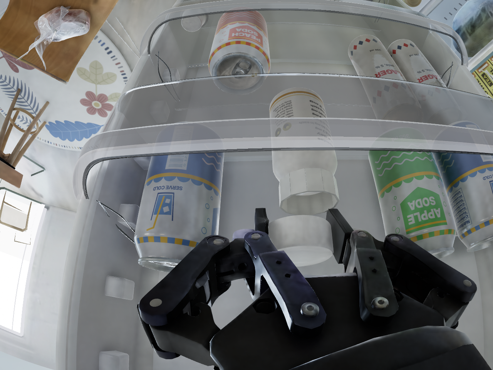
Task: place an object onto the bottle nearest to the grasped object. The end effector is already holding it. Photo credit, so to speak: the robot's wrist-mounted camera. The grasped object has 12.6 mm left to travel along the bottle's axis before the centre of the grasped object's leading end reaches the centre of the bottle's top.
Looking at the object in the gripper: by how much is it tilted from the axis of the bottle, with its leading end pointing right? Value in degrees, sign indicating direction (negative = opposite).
-1
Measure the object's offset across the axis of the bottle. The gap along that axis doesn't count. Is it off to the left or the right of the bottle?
left
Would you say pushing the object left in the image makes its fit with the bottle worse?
Yes
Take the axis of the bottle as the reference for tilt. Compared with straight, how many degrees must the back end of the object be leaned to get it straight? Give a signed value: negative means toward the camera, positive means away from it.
+6°
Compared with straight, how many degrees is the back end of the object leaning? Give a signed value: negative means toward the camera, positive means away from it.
-6°
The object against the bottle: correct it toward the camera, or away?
toward the camera
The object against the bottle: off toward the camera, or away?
away
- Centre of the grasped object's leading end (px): (297, 230)
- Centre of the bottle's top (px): (309, 204)
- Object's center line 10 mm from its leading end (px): (298, 244)
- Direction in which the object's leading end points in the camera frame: [0.03, -0.82, 0.57]
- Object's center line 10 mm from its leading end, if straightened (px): (297, 245)
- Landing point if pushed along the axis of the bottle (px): (296, 212)
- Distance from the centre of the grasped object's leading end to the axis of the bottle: 15 mm
